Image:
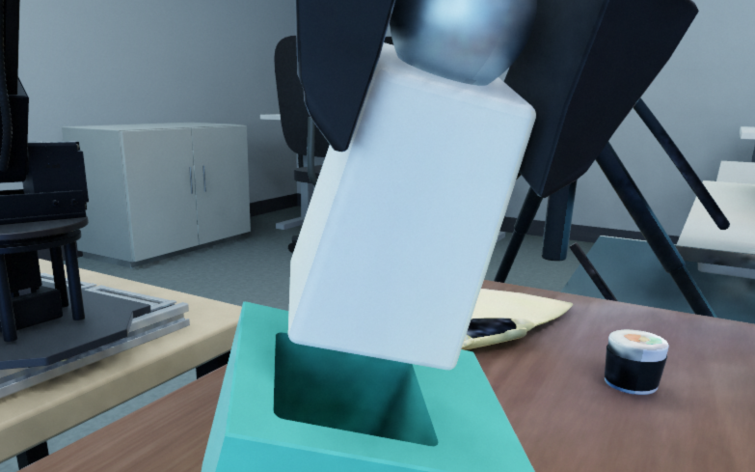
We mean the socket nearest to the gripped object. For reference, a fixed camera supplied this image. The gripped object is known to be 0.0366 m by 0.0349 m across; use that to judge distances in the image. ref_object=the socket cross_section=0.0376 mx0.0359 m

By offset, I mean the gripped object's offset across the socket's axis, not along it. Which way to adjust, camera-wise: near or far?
Near.

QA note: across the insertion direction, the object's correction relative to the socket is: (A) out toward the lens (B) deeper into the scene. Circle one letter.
A

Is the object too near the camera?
No

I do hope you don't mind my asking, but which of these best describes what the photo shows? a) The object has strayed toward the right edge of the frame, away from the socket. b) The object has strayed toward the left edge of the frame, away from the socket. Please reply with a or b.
b

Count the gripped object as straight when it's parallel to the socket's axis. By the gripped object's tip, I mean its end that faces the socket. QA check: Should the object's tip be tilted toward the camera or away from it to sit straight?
The tip should be tilted 6° toward the camera.

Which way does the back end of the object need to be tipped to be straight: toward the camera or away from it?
The back end needs to be tipped away from the camera.

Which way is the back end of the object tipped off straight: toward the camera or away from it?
The back end is tipped toward the camera.
